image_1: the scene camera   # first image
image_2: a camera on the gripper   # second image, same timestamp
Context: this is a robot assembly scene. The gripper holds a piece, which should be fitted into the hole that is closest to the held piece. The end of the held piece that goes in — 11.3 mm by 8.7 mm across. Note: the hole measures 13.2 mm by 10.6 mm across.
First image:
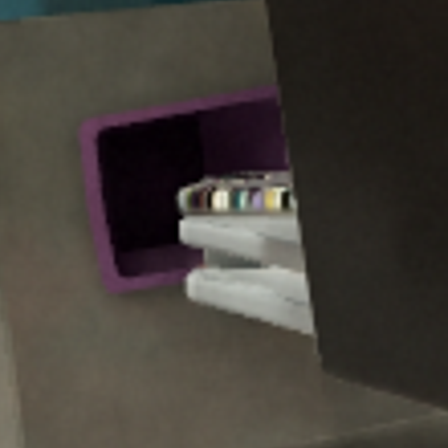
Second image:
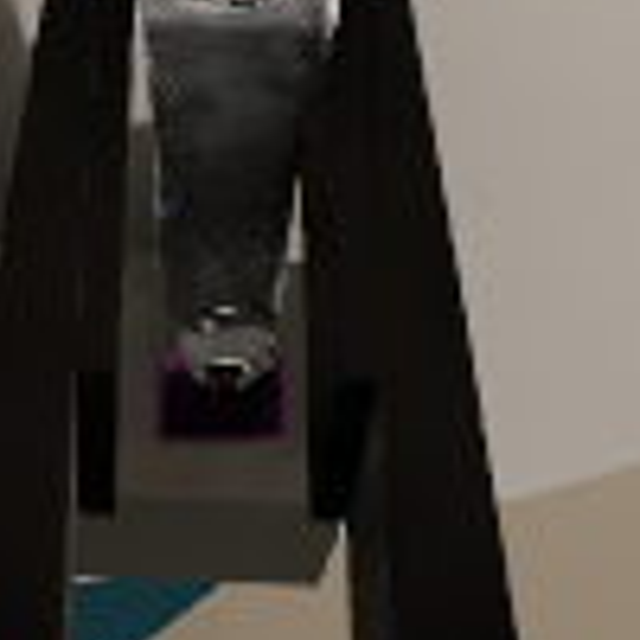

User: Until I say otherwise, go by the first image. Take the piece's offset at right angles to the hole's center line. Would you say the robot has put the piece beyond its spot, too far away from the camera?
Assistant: Yes
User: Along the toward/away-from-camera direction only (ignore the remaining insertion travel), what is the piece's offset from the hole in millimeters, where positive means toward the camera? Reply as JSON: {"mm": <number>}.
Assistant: {"mm": -0.6}
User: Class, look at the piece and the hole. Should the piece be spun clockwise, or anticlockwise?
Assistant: anticlockwise
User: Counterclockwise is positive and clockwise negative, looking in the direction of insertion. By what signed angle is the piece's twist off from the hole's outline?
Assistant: -3°
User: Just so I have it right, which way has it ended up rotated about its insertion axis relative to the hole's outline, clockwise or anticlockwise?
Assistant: Clockwise
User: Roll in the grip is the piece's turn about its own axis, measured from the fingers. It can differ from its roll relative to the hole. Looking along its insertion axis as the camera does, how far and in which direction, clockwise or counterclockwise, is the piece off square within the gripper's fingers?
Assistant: It's 2° clockwise off square in the fingers.
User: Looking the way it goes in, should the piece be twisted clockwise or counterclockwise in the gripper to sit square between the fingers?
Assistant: It should be twisted counterclockwise in the gripper.
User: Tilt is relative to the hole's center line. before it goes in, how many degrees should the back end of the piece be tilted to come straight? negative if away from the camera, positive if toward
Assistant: +6°
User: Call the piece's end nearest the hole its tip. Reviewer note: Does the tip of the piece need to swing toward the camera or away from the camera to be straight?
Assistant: The tip needs to swing 6° away from the camera.
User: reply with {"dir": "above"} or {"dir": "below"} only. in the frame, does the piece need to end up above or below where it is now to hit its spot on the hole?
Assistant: {"dir": "above"}
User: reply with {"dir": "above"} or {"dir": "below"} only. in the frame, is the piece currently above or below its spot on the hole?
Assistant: {"dir": "below"}
